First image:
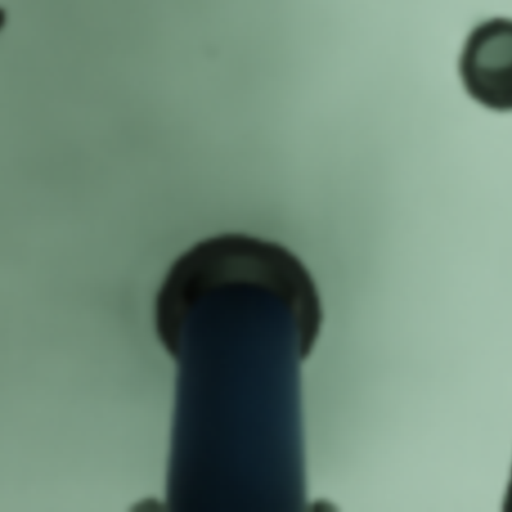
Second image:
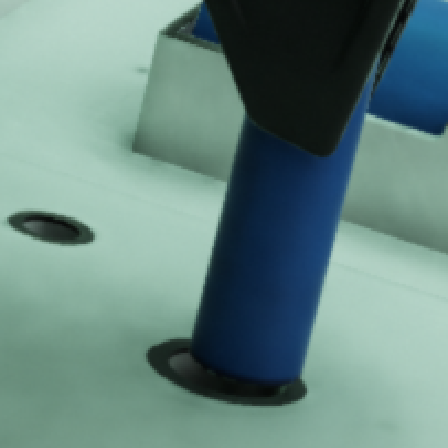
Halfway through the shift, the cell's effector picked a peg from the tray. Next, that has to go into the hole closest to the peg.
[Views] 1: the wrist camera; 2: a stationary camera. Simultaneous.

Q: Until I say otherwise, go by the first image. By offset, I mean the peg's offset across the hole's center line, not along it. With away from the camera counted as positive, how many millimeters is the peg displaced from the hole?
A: 2.0 mm
